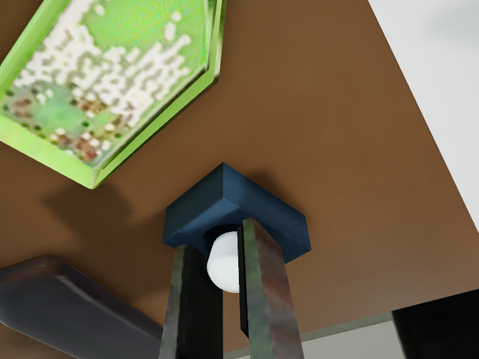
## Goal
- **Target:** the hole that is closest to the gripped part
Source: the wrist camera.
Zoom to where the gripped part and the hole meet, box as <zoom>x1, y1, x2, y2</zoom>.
<zoom>170, 190, 300, 320</zoom>
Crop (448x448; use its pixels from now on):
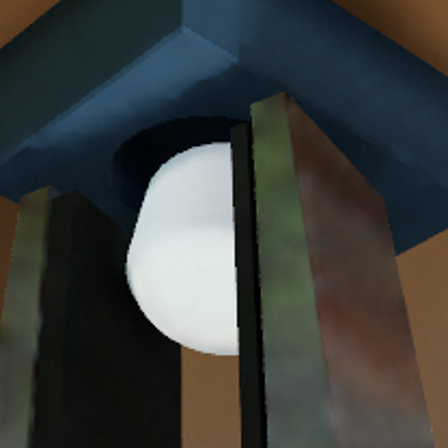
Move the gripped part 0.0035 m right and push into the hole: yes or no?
No. That move goes the wrong way. Swing the gripped part's tail end 9.0° right and 16.0° farther from the camera, pivoting on its leading end. Shift the gripped part 0.0035 m left. Then push it straight in.
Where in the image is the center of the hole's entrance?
(205, 175)
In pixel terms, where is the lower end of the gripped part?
(234, 216)
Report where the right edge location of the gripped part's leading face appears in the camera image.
(326, 223)
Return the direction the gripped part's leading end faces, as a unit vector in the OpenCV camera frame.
[0.13, -0.50, 0.86]
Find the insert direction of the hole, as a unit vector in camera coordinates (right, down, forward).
[-0.03, -0.72, 0.69]
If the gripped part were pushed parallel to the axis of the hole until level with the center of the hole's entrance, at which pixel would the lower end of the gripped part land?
(233, 173)
